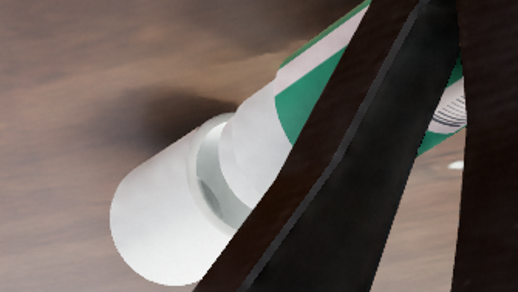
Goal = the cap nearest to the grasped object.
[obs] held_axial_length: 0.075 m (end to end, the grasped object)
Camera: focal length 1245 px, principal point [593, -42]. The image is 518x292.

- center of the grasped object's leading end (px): [262, 166]
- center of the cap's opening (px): [248, 176]
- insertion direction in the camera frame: [-0.72, 0.43, 0.54]
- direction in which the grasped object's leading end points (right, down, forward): [-0.75, 0.50, 0.44]
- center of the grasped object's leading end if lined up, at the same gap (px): [310, 139]
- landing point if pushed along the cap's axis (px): [200, 203]
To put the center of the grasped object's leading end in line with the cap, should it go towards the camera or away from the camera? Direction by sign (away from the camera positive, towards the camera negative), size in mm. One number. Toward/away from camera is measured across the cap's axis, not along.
9.2
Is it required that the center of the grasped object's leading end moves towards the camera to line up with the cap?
no
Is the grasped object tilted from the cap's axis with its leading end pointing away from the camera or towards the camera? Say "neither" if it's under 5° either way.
towards
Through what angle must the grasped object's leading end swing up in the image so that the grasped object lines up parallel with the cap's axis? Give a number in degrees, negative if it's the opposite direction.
3
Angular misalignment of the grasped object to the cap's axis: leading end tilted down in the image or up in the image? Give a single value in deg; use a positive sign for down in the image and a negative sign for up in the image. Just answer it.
3
